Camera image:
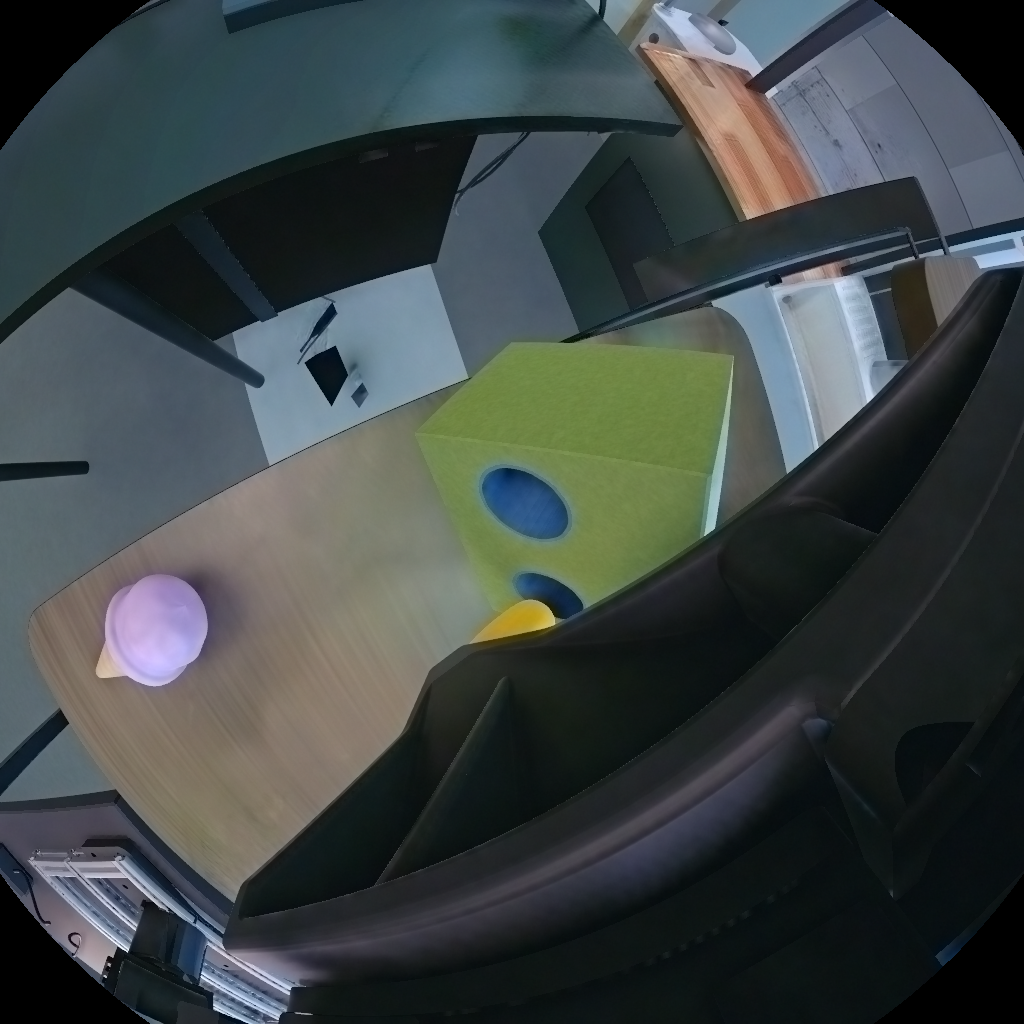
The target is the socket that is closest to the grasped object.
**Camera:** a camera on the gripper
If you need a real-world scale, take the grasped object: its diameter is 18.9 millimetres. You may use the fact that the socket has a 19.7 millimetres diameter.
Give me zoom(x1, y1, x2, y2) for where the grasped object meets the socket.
zoom(480, 560, 610, 690)
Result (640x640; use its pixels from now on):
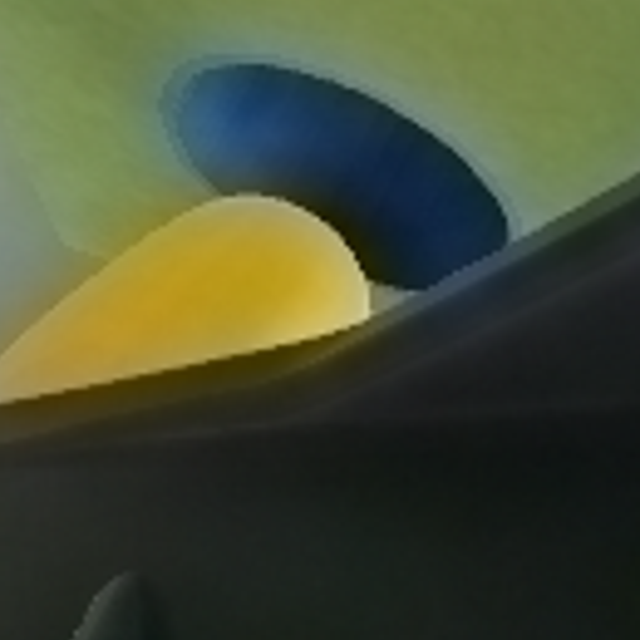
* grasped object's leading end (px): (310, 230)
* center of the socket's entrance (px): (339, 184)
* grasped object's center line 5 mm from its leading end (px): (260, 299)
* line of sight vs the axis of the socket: 62.7 deg
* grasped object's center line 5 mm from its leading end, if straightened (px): (270, 304)
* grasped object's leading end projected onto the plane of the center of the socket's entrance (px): (322, 209)

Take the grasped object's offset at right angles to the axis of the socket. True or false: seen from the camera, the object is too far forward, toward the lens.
False

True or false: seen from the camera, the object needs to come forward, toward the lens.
True

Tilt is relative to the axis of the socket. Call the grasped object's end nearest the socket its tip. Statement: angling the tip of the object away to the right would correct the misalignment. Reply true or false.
false

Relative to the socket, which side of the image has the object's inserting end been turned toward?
Right
